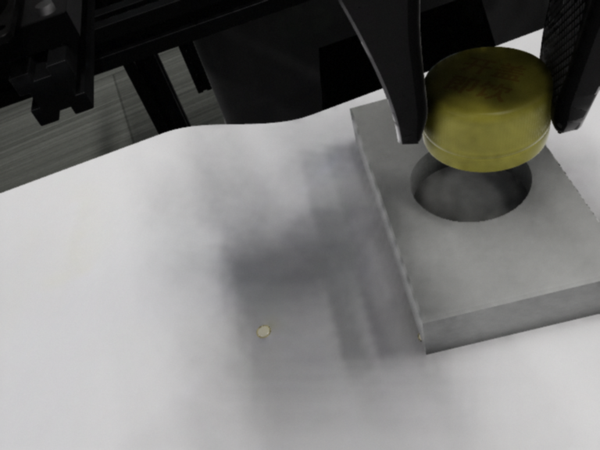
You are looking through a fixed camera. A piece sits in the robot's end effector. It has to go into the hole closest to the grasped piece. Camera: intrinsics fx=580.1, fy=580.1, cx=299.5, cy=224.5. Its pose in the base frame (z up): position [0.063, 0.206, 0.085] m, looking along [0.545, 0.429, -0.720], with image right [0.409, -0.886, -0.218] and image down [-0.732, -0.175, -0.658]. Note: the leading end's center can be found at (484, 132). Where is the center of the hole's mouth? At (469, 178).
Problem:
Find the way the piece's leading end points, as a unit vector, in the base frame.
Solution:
[-0.02, 0.01, -1.00]
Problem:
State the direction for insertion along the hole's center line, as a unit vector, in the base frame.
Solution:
[0.00, 0.00, -1.00]
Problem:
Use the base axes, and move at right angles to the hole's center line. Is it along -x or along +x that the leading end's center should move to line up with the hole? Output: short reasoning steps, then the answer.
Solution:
Move right ≈ -3.9 mm, along [0.23, -0.97, 0.00]
Move farther from the camera ≈ 4.6 mm, along [0.97, 0.23, 0.00]
x: -3.9 × 0.23 + 4.6 × 0.97 = 3.6 mm
=> +x
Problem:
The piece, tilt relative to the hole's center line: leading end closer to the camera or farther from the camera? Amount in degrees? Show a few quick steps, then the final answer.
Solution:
If it were straight, the piece would be seen about 50° from end-on
It's seen about 51° from end-on
Its tail end leans 51 - 50 = 1° farther from the camera, so its leading end points closer to the camera
=> 1° closer
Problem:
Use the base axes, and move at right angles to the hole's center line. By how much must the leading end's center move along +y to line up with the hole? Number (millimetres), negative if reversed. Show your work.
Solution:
Move right ≈ -3.9 mm, along [0.23, -0.97, 0.00]
Move farther from the camera ≈ 4.6 mm, along [0.97, 0.23, 0.00]
y: -3.9 × -0.97 + 4.6 × 0.23 = 4.8 mm
=> 4.8
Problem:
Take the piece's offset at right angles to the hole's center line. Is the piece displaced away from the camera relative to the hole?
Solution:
No
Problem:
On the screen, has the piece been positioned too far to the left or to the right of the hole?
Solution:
It has been positioned too far to the right.
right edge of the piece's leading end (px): (548, 129)
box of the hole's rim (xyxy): [409, 139, 531, 222]
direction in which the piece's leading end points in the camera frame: [0.20, 0.67, 0.71]
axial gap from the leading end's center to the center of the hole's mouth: 21.1 mm
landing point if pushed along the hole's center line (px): (483, 189)
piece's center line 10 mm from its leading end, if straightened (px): (484, 100)
